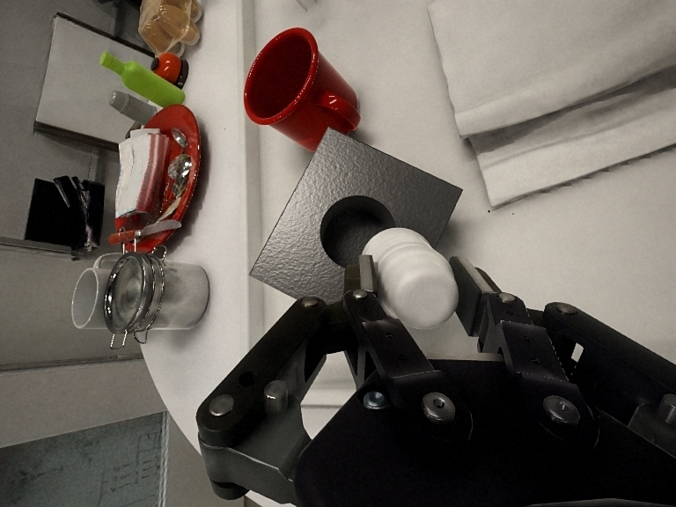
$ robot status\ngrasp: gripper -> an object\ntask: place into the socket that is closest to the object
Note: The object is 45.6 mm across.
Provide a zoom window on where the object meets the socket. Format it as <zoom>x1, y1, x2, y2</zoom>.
<zoom>310, 80, 580, 350</zoom>
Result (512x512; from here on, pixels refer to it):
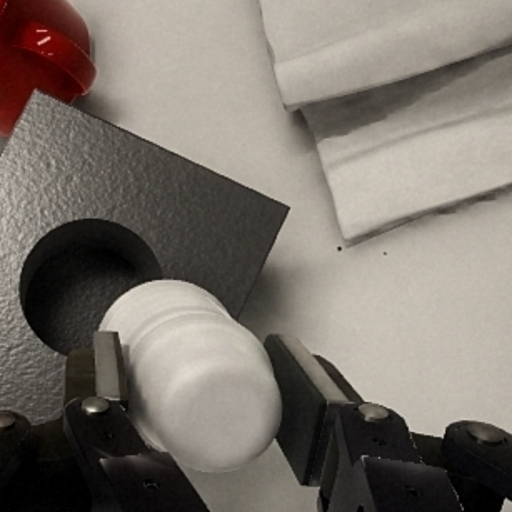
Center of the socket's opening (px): (91, 288)
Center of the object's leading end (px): (165, 349)
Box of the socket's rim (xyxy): [19, 218, 163, 360]
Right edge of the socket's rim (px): (164, 288)
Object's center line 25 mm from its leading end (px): (179, 366)
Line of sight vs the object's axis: 15°
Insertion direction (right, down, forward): [0.01, 0.14, 0.99]
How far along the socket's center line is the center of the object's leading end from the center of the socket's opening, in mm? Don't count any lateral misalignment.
Can't tell exactly from nearly end-on: about 2 to 25 mm. A look from the side would settle it.
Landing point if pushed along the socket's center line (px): (160, 352)
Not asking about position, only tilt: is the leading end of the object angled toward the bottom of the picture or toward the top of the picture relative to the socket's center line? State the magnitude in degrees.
17° up
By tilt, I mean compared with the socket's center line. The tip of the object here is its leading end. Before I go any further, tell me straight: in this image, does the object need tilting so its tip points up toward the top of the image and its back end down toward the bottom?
No
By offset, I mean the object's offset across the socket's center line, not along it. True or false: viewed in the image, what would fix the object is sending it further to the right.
False
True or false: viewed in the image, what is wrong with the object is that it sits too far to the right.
True
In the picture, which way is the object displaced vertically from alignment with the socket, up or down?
Down
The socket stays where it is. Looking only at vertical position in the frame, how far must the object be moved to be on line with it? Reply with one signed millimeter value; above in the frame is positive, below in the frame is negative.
+22 mm
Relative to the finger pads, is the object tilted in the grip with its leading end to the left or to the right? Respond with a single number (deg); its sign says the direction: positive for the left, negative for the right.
0
